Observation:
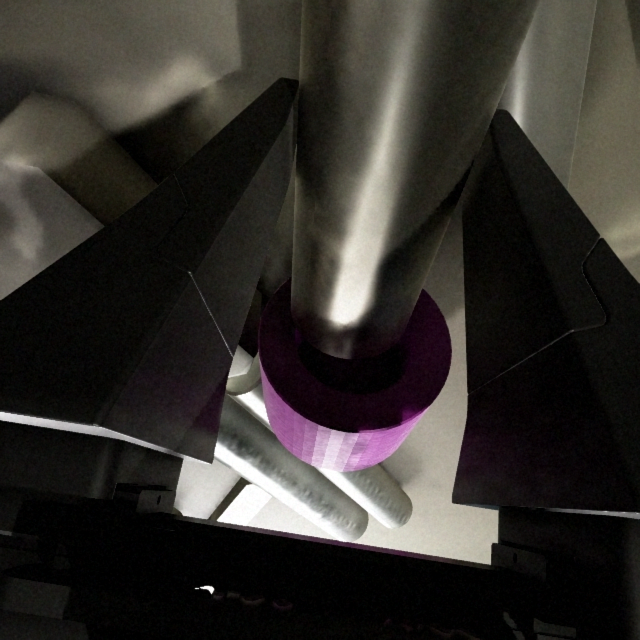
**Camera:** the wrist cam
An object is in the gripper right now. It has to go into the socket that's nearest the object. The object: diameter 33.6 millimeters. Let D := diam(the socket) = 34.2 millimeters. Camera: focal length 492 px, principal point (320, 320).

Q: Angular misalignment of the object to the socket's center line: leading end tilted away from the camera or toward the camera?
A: toward
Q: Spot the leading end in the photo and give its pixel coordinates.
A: (349, 309)
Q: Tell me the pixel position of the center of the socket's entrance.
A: (355, 336)
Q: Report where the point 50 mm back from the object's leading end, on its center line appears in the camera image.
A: (379, 171)
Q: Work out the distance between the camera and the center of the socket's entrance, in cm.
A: 14.0 cm
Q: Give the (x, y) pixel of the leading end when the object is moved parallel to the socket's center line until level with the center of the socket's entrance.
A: (348, 313)
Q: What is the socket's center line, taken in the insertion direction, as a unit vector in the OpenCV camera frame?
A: [-0.06, 0.49, 0.87]
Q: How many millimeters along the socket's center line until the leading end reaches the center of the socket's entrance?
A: 2.2 mm
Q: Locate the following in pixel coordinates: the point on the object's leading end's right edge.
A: (406, 323)
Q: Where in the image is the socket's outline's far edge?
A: (367, 287)
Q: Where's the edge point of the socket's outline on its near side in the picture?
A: (342, 391)
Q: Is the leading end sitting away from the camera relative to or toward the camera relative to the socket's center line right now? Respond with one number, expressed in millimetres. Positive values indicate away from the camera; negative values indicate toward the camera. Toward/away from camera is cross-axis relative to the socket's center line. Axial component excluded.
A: 6.9
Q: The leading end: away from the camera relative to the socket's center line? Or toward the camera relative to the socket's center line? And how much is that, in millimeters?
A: away, 6.9 mm
